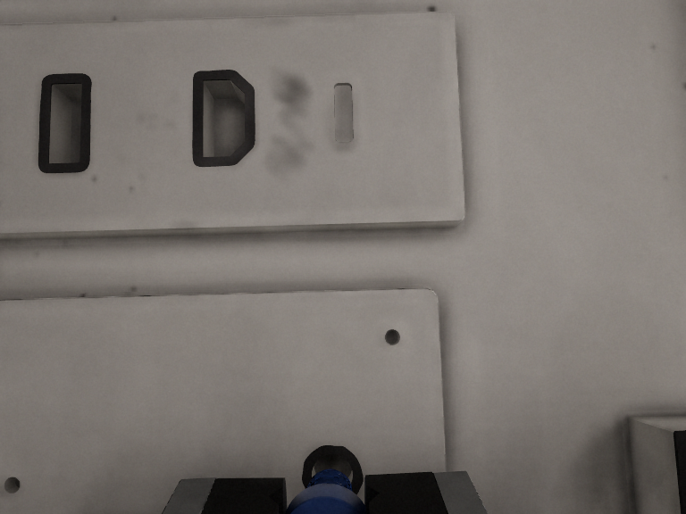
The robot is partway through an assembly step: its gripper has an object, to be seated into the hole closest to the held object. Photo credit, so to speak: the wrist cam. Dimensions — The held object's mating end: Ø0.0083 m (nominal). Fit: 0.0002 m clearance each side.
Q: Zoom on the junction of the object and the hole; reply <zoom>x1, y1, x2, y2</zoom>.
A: <zoom>270, 394, 390, 514</zoom>
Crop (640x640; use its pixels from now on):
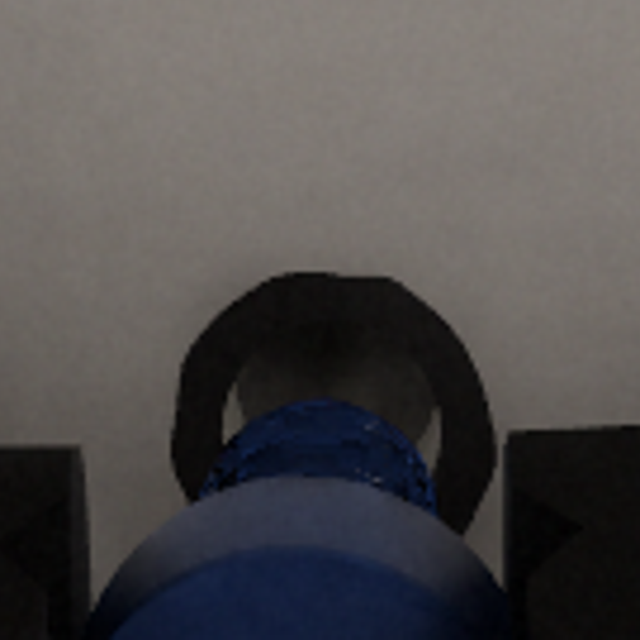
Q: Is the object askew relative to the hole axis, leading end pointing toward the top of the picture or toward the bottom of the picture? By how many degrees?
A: Down, 1°
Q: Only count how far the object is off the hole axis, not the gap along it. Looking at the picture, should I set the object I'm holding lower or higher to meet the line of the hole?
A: lower
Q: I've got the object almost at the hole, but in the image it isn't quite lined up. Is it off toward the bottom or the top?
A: top
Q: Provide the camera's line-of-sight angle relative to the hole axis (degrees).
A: 13°
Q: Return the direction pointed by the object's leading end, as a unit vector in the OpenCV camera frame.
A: [0.00, 0.14, 0.99]
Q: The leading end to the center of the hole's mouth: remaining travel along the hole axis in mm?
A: Hard to tell from nearly end-on: roughly 11 to 26 mm. A look from the side would help.
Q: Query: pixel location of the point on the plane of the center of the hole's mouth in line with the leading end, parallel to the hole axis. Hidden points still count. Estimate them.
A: [334, 378]
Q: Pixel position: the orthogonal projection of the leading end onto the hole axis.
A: [315, 589]
